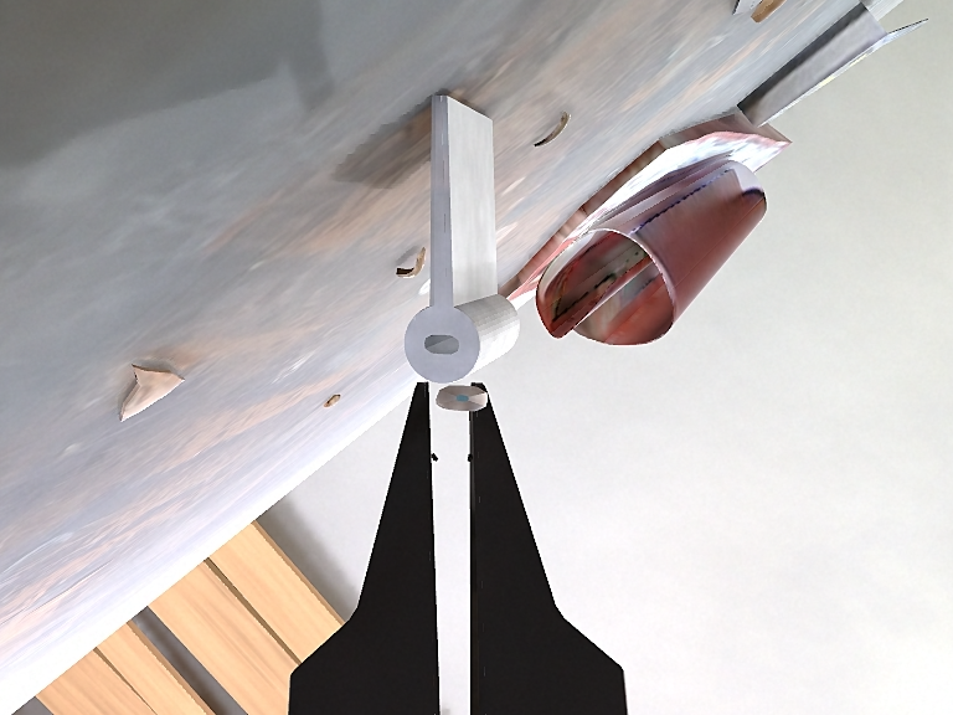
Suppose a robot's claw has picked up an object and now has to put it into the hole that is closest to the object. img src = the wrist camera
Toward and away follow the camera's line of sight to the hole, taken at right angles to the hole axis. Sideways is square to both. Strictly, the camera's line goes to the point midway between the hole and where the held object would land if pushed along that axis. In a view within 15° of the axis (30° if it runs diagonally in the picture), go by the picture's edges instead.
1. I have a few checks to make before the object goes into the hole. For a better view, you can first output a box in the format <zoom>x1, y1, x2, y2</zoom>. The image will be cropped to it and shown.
<zoom>280, 250, 600, 570</zoom>
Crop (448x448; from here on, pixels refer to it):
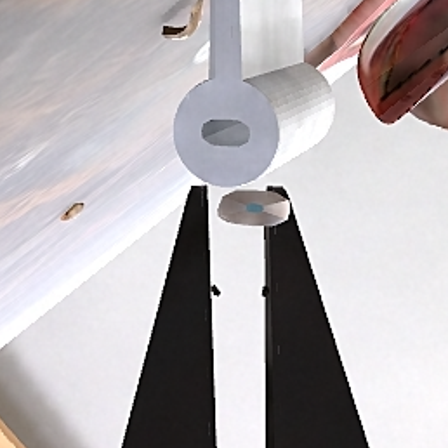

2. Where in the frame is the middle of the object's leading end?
(241, 211)

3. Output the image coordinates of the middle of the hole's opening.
(225, 132)

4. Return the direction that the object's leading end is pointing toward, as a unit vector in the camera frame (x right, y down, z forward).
[-0.04, 0.05, 1.00]

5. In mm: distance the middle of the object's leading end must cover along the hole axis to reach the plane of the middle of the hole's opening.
22.7 mm

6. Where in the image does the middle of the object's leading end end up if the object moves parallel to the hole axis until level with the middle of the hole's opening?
(292, 177)

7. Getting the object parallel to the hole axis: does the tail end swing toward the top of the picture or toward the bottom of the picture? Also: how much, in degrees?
Down, 1.8°

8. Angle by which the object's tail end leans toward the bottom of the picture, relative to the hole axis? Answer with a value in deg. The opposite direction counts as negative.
-1.8

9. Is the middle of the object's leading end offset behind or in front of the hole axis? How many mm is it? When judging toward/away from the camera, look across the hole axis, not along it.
In front, 4.5 mm

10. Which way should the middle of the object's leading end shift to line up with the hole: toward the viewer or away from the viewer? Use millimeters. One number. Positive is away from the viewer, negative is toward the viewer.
4.5

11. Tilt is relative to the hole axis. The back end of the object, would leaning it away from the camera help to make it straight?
Yes

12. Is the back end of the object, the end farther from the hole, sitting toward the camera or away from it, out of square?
Toward the camera
